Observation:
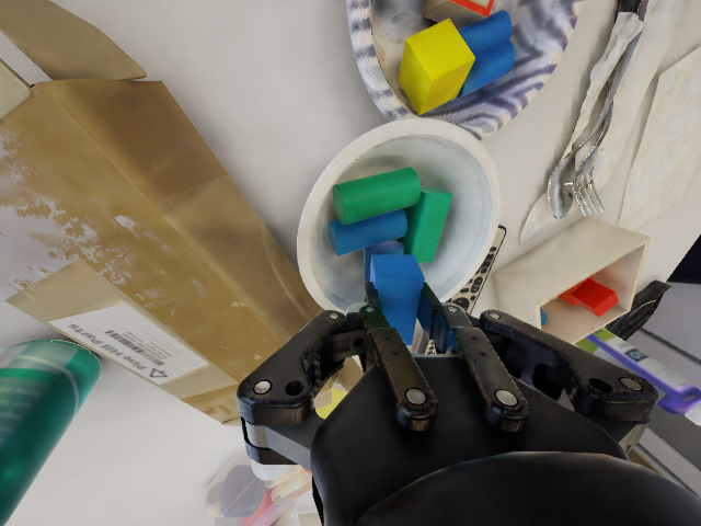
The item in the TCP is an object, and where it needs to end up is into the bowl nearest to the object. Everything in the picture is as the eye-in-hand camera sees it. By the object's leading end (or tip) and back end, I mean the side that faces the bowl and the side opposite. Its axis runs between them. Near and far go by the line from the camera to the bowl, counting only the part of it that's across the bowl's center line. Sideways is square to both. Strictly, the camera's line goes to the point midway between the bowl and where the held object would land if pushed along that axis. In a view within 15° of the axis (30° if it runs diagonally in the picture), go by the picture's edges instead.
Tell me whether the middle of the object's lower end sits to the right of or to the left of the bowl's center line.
Left

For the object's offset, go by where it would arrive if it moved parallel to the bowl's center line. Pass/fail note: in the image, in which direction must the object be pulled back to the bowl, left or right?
Right

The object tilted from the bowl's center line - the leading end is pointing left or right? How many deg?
Right, 12 degrees

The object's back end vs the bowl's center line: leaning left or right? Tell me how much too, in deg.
Left, 12 degrees

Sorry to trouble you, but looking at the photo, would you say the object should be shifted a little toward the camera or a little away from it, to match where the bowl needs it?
toward
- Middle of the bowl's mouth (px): (406, 243)
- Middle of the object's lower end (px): (388, 288)
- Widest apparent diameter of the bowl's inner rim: 203 px
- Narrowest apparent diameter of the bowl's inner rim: 158 px
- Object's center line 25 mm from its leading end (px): (394, 311)
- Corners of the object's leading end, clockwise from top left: (371, 254), (413, 254), (403, 318), (367, 318)
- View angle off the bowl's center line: 38 degrees
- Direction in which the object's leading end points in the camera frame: [-0.02, -0.51, 0.86]
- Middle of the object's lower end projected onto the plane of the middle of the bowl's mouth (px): (386, 285)
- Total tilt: 14 degrees
